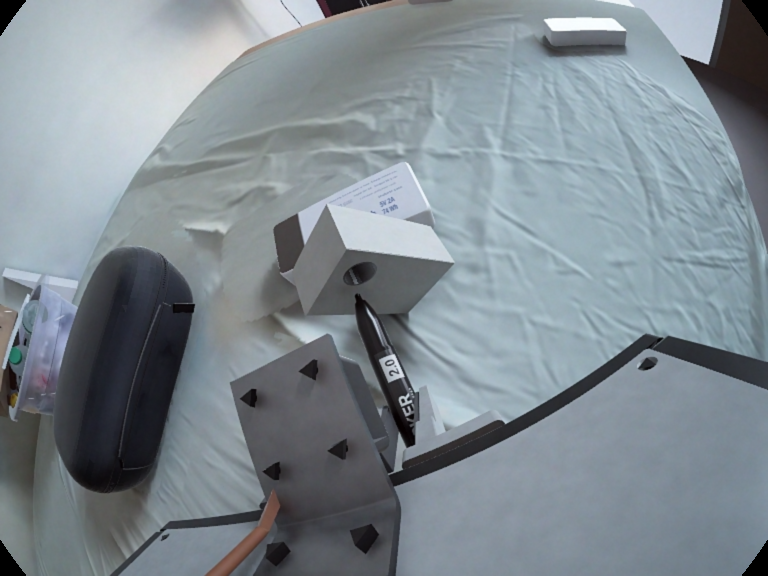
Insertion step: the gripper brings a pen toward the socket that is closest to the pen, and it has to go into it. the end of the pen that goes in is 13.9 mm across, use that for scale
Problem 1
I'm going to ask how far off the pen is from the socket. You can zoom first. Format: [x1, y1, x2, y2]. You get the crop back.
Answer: [290, 230, 450, 390]
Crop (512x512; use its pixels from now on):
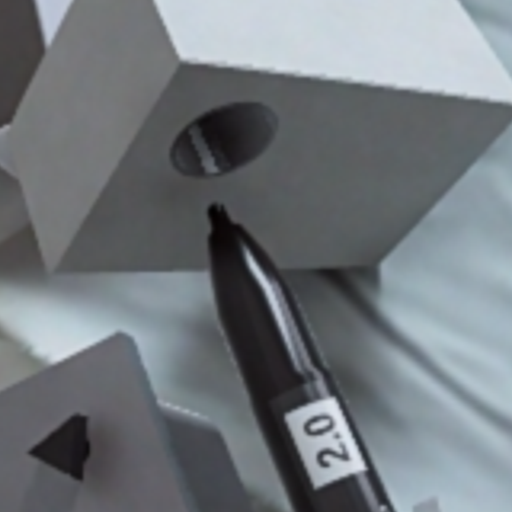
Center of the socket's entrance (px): [224, 141]
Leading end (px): [212, 202]
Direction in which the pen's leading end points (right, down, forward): [-0.38, -0.81, 0.45]
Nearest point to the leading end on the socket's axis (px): [230, 154]
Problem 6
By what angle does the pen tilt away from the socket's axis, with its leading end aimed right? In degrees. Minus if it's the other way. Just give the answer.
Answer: 0.8
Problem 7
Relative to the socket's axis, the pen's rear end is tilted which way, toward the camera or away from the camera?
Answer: Away
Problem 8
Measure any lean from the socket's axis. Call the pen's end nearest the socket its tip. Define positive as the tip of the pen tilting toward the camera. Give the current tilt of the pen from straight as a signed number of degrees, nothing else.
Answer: 3.4
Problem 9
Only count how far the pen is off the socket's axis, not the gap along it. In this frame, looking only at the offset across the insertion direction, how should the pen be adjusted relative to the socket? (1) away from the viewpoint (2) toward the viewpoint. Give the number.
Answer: 2
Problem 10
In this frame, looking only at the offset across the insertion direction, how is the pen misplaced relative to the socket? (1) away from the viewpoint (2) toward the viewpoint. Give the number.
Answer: 1
